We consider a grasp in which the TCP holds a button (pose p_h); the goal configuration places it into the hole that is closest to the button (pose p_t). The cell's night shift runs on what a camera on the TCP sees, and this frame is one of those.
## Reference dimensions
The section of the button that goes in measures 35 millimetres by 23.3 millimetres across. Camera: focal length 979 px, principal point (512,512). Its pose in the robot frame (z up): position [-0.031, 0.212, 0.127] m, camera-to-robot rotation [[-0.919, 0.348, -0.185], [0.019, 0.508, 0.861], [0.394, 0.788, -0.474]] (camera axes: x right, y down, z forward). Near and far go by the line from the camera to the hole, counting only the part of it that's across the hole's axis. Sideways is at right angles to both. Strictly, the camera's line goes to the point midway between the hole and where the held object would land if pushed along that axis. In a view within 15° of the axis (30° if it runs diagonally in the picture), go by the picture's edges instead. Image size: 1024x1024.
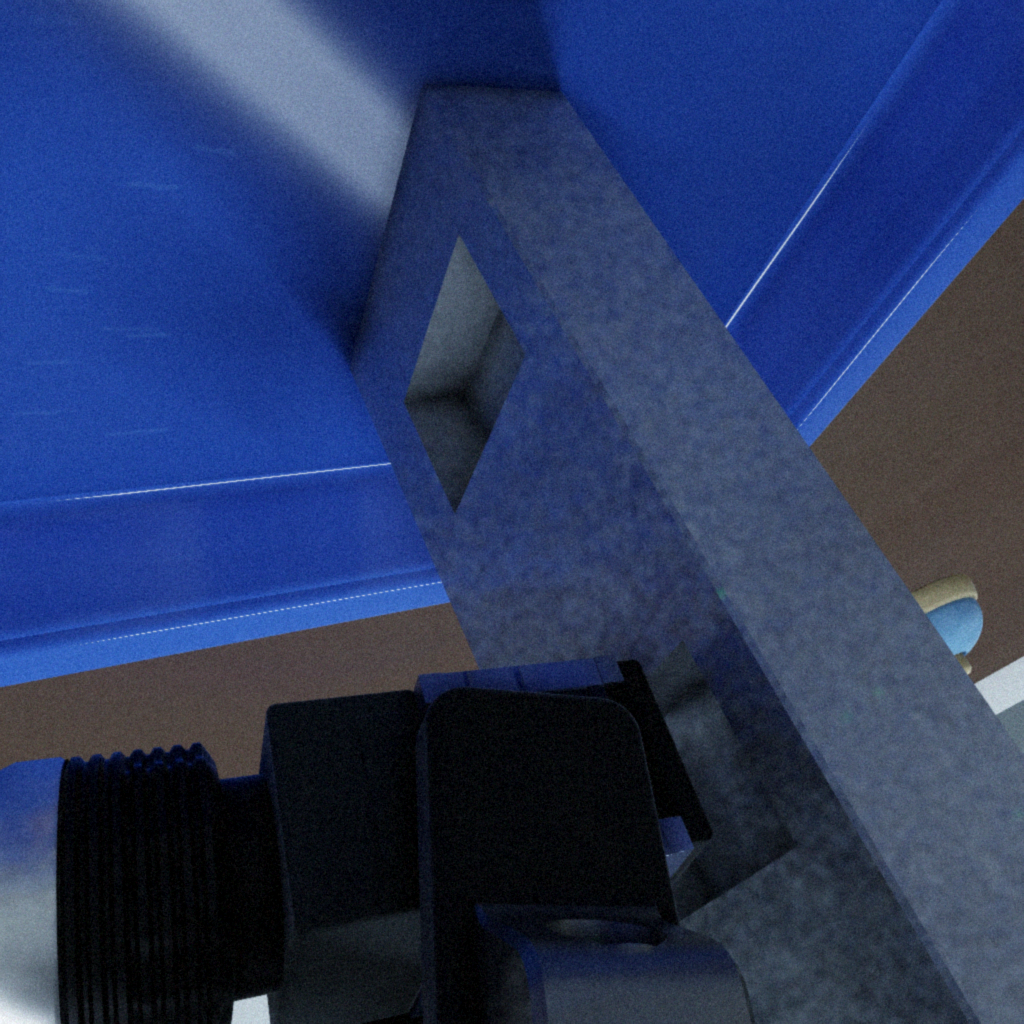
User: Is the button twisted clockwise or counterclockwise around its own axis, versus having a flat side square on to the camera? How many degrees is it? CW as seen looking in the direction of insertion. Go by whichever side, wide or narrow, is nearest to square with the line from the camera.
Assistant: Counterclockwise, 23°
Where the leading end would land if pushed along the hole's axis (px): (655,806)
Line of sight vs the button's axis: 64°
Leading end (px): (624,817)
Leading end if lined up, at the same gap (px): (633,811)

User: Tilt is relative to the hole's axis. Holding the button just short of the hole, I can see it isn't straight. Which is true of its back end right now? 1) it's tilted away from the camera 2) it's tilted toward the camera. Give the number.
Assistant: 1

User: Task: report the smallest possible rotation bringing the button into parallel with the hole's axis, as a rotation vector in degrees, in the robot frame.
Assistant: [-3, -9, -2]

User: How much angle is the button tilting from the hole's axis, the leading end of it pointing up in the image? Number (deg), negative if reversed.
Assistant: -9
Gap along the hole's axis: 5 mm

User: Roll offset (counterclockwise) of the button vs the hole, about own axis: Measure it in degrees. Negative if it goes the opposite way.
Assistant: 8

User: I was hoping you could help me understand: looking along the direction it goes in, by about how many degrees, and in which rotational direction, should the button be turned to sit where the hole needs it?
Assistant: 8° clockwise
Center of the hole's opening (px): (665,800)
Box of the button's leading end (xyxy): [556, 655, 718, 965]
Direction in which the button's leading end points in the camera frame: [0.93, -0.04, 0.36]

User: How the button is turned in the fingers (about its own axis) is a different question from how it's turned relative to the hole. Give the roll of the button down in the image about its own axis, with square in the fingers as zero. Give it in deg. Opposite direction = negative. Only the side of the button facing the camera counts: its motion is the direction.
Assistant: -1
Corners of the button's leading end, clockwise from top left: (640,655), (718,835), (610,965), (556,805)

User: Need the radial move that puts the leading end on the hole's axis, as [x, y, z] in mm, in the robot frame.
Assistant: [-0.8, -2.3, 0.2]
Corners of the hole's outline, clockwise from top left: (682,639), (797,846), (649,940), (570,766)
